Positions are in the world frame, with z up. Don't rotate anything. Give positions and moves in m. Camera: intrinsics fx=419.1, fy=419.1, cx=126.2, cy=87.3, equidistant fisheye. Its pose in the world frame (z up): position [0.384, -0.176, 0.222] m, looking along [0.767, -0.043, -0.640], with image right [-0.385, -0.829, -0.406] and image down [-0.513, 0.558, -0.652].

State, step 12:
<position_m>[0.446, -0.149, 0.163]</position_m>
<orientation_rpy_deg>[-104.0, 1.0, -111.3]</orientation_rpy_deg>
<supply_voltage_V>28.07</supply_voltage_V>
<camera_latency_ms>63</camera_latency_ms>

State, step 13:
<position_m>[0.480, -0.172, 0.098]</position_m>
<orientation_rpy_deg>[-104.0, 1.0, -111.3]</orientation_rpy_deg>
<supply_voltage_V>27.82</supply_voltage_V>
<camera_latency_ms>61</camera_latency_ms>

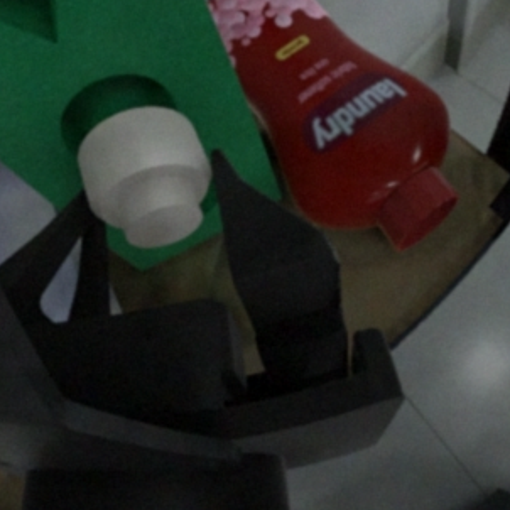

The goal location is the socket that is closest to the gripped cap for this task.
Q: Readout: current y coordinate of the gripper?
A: -0.172 m
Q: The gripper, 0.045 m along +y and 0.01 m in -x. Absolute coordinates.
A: [0.470, -0.127, 0.098]
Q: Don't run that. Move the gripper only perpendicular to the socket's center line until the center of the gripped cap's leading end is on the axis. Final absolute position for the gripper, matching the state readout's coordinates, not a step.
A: [0.480, -0.170, 0.103]
